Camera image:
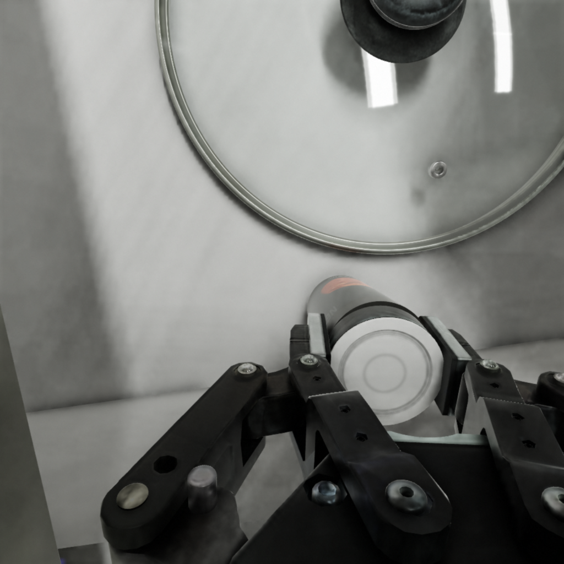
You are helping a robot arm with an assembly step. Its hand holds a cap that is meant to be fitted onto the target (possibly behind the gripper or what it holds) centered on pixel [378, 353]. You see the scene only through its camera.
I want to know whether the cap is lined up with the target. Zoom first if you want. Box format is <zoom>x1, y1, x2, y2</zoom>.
<zoom>290, 280, 470, 460</zoom>
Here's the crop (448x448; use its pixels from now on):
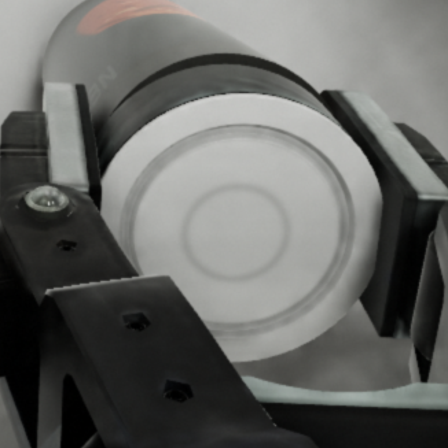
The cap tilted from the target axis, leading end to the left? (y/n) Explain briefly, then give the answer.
Leading end at (216, 192)
10 mm back along its center line: (231, 224)
If it were straight, that would be at (235, 215)
The difference has a component of 3.1 px to the left
At about 7.18 px/mm, that's 3.1 / 7.18 = 0.4 mm
Its rear end leans asin(0.4 / 10) = 2° that way, so its leading end points to the right
Answer: No
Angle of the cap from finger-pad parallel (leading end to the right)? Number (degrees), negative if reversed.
0
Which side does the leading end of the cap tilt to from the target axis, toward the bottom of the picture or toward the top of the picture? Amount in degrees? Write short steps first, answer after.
Leading end at (216, 192)
10 mm back along its center line: (231, 224)
If it were straight, that would be at (235, 215)
The difference has a component of 8.8 px toward the bottom of the picture
At about 6.95 px/mm, that's 8.8 / 6.95 = 1.3 mm
Its rear end leans asin(1.3 / 10) = 7° that way, so its leading end points toward the top of the picture
Answer: 7° up
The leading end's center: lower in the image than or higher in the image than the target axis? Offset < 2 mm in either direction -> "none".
none
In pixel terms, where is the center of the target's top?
(220, 182)
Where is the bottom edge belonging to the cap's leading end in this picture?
(209, 313)
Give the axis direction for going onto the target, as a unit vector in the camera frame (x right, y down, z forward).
[-0.02, -0.13, 0.99]
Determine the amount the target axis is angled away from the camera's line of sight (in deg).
23
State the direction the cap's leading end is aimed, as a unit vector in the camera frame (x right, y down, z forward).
[0.02, -0.25, 0.97]
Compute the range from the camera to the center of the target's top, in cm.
16.0 cm
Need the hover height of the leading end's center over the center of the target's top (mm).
4.2
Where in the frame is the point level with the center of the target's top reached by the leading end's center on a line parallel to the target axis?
(209, 184)
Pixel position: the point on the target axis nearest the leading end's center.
(227, 191)
